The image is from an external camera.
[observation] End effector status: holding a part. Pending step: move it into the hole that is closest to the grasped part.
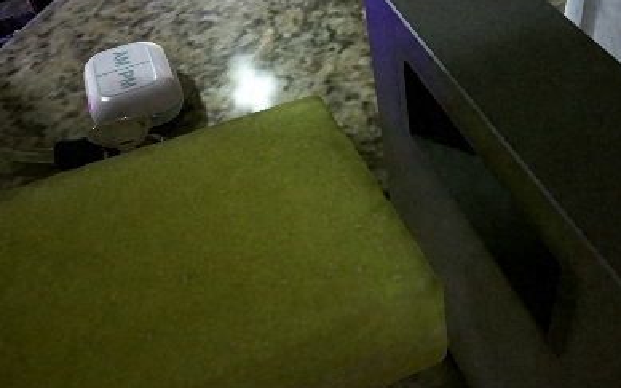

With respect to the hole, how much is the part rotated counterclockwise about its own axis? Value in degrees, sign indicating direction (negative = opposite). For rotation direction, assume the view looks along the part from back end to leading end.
5
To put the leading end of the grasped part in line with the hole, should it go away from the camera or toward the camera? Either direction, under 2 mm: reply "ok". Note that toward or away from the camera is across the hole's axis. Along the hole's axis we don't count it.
ok
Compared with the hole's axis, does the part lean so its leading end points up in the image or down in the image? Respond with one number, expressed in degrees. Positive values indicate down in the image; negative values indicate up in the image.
-1
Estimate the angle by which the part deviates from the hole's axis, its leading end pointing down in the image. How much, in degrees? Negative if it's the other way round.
-1
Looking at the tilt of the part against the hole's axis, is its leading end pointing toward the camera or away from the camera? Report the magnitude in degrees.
away, 2°
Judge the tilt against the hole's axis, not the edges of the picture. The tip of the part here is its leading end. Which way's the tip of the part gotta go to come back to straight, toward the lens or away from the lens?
Toward
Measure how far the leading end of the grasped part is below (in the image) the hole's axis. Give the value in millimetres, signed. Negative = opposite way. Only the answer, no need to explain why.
-1.8
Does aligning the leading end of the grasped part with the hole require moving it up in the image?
no
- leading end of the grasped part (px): [379, 206]
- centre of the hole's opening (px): [468, 183]
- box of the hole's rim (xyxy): [402, 56, 562, 337]
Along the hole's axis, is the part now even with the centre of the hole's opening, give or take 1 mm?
no
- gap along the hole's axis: 20.7 mm
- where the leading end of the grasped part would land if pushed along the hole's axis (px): [466, 175]
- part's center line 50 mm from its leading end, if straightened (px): [141, 290]
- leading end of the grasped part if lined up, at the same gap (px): [381, 214]
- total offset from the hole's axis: 1.9 mm
